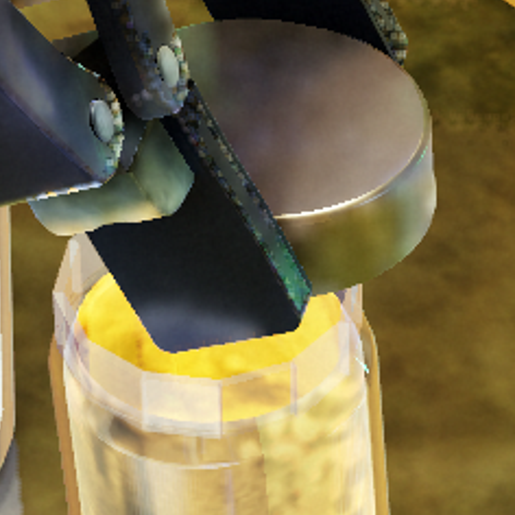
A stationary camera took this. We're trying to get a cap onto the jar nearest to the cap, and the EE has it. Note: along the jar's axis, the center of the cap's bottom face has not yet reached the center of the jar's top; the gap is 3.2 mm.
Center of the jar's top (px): (207, 280)
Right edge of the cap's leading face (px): (436, 193)
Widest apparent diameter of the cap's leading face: 351 px
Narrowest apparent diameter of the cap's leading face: 212 px
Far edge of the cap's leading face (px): (258, 87)
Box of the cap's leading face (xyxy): [85, 89, 436, 302]
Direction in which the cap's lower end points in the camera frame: [-0.01, 0.82, 0.57]
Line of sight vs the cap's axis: 52°
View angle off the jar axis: 48°

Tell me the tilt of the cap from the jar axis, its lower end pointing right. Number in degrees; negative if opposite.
-1

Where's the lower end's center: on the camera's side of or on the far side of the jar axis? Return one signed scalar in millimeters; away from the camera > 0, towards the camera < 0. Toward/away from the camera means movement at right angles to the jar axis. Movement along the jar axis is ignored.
13.3

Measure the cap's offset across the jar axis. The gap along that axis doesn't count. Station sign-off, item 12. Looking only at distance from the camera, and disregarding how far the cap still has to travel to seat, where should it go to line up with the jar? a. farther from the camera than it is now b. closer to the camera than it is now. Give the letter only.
b

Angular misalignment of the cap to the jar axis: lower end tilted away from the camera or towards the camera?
Towards

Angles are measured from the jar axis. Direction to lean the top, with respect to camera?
Toward the camera.

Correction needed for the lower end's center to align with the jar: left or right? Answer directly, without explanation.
Left

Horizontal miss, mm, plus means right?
7.1 mm
